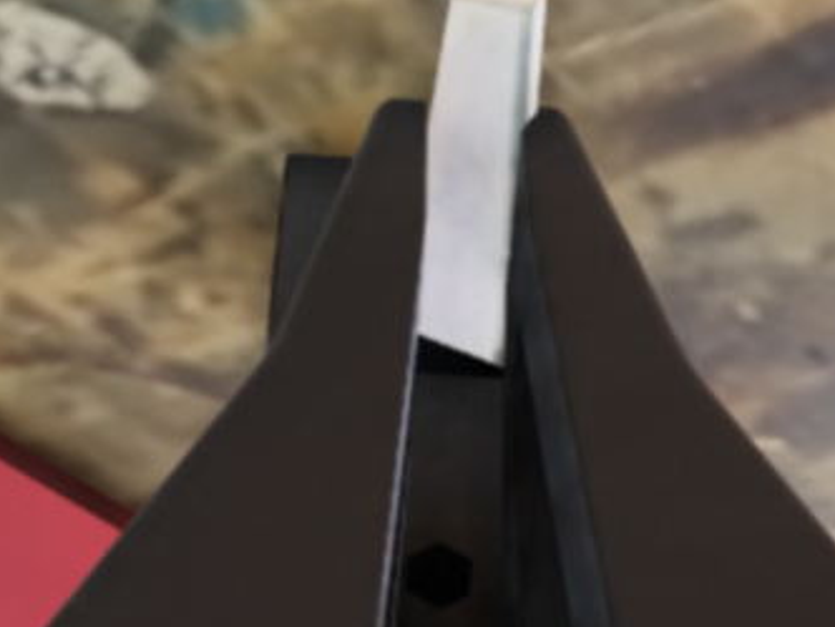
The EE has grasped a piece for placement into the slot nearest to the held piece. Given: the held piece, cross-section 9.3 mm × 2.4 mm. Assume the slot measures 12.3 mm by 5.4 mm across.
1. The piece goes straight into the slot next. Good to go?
No. Turn the piece 23° anticlockwise, as seen from its tail end. Shift the piece 2.3 mm further from the camera. Then push it straight in.

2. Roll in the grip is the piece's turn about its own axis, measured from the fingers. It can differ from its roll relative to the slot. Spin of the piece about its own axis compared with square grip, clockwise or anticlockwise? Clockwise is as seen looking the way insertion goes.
clockwise
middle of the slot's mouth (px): (445, 346)
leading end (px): (454, 335)
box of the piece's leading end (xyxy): [393, 301, 516, 370]
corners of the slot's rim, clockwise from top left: (369, 314), (523, 324), (523, 379), (366, 370)
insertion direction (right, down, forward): [-0.04, 0.81, 0.59]
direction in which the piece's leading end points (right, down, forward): [-0.06, 0.78, 0.62]
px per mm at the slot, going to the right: 12.7
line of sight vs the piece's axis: 37°
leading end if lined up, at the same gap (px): (449, 310)
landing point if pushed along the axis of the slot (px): (451, 371)
